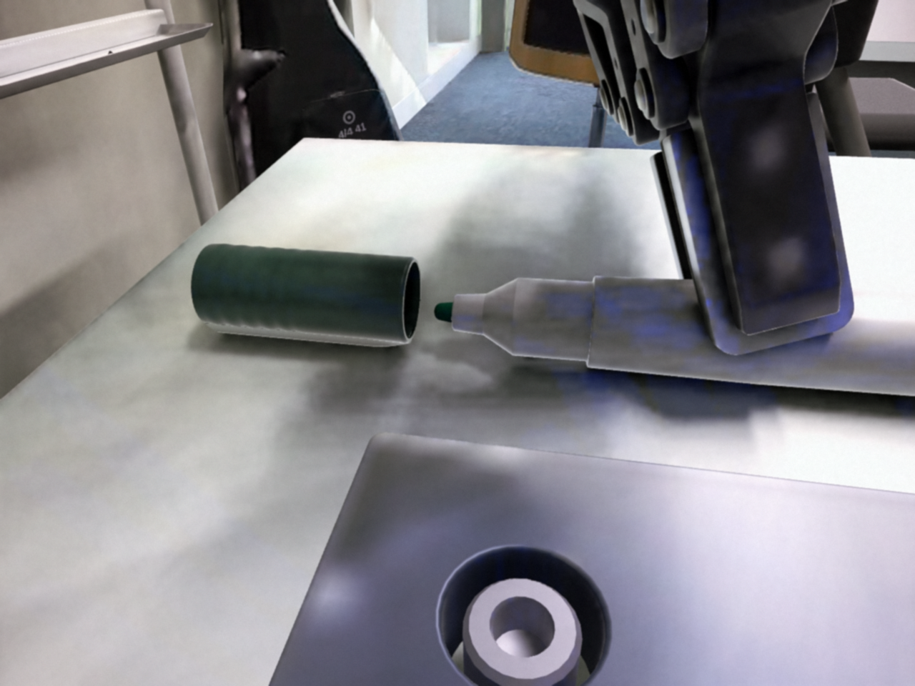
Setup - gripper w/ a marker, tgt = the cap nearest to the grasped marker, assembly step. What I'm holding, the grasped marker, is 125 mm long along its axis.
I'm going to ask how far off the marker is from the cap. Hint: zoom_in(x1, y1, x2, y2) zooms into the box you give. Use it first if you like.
zoom_in(360, 210, 570, 420)
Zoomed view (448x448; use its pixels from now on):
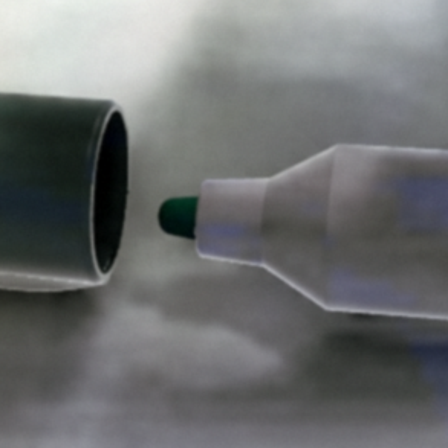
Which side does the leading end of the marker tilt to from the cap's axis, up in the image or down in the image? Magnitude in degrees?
down, 1°
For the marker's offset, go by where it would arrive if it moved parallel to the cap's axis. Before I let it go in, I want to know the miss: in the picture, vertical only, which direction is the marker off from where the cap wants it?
Down
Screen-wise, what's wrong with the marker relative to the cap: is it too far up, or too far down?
It's too far down on the screen.
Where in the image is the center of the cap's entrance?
(111, 192)
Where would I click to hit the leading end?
(158, 215)
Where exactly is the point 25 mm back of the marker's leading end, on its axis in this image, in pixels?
(433, 234)
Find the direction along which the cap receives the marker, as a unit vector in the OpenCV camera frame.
[-0.99, -0.09, 0.13]
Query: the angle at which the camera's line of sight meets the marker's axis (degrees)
79°
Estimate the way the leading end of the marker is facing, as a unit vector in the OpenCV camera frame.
[-0.98, -0.08, 0.16]
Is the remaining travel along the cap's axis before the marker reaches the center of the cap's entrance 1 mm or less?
no
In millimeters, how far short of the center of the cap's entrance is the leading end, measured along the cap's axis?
4.6 mm
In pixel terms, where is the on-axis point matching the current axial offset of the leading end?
(160, 196)
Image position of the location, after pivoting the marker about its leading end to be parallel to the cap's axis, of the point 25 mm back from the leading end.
(433, 237)
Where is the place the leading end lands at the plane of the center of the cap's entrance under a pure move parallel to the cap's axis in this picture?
(110, 211)
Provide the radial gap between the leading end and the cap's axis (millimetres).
1.7 mm
